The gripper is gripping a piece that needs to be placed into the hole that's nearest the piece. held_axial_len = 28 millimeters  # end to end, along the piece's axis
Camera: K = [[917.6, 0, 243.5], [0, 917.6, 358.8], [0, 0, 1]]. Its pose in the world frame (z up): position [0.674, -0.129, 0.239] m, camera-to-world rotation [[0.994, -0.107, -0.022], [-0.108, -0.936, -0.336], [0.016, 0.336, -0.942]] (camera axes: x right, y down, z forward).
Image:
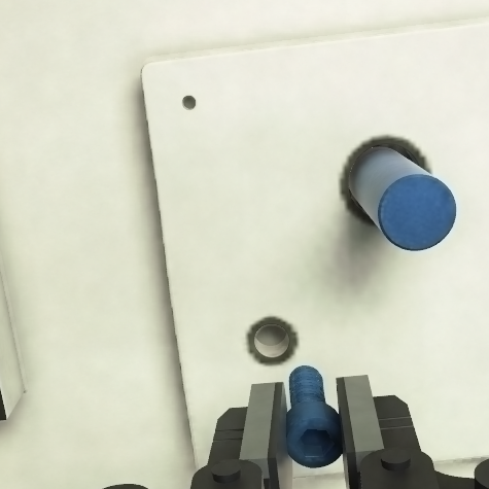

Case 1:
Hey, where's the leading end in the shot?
(305,380)
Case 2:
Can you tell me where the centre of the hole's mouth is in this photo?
(271,341)
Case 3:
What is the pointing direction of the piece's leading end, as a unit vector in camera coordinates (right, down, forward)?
[-0.01, -0.45, 0.89]
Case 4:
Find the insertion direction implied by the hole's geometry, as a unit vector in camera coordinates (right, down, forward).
[-0.02, -0.34, 0.94]
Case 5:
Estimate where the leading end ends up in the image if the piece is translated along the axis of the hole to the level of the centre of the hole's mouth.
(298,347)
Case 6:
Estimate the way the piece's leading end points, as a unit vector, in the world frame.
[0.02, 0.13, -0.99]
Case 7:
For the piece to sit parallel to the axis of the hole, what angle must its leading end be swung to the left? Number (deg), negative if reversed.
1
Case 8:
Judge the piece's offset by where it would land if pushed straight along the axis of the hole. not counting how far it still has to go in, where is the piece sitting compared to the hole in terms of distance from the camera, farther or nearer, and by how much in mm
farther, 3 mm
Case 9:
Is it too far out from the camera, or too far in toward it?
Too far out from the camera, 3 mm.
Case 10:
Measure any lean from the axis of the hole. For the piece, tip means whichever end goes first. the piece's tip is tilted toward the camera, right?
yes
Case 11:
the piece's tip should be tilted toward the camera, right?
no
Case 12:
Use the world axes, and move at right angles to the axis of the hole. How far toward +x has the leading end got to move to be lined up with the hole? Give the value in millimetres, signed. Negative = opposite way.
-7
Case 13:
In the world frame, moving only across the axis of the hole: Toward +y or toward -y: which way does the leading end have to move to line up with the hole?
+y
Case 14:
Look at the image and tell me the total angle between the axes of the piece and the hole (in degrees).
7°
